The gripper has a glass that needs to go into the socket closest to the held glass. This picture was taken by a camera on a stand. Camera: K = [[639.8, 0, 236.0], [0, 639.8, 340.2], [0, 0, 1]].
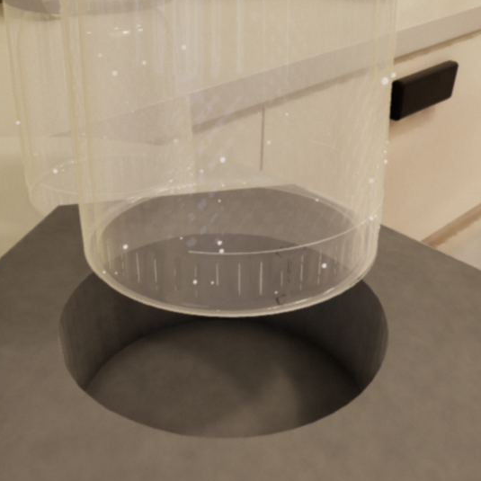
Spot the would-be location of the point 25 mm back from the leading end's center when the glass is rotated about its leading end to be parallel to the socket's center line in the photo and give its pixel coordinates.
(232, 154)

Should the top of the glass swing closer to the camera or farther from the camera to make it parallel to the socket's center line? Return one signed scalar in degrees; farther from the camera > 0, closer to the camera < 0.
-3

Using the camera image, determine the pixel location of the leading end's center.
(231, 238)

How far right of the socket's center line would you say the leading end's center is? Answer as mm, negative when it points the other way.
1.8

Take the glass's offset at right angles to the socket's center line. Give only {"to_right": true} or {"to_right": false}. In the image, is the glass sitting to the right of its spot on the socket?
{"to_right": true}

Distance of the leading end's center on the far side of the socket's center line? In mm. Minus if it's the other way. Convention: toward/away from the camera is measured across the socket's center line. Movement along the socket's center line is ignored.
28.5

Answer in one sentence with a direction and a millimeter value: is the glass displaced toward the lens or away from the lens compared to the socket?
It is displaced 28.5 mm away from the lens.

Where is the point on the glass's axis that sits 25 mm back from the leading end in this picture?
(231, 151)

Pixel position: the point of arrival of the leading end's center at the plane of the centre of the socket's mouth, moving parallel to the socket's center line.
(231, 255)

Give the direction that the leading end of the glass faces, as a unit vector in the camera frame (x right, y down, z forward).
[0.00, 0.81, 0.59]

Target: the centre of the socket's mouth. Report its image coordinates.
(224, 315)

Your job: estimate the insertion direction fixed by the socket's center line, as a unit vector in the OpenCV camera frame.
[-0.01, 0.77, 0.64]

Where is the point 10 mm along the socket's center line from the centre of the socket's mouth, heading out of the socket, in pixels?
(224, 282)
